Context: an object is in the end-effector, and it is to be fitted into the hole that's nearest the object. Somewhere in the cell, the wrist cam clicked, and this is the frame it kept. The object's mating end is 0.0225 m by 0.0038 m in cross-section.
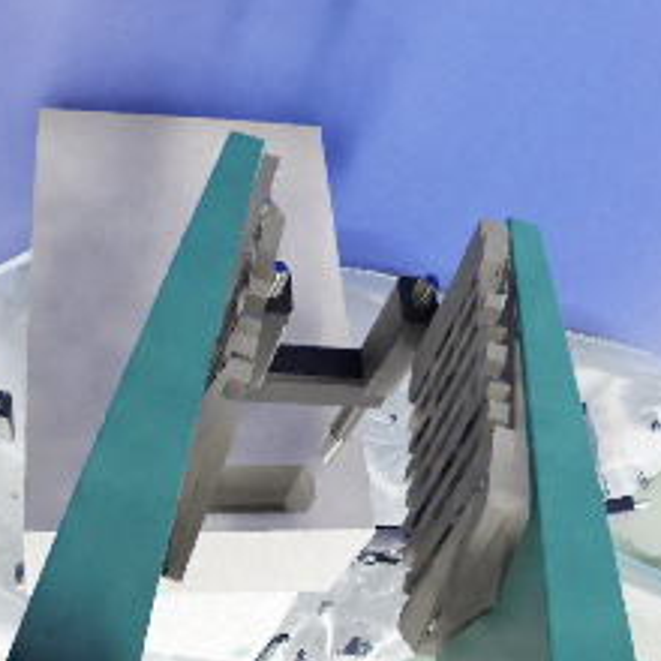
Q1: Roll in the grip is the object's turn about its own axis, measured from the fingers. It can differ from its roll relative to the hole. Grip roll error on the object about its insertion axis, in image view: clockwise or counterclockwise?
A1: counterclockwise
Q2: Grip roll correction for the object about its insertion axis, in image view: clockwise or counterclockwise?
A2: clockwise
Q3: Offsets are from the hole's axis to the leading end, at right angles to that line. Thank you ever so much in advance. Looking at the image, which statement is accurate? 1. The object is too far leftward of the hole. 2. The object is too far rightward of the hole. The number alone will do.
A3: 2
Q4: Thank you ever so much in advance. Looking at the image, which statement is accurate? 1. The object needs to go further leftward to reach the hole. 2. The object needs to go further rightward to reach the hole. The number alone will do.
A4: 1
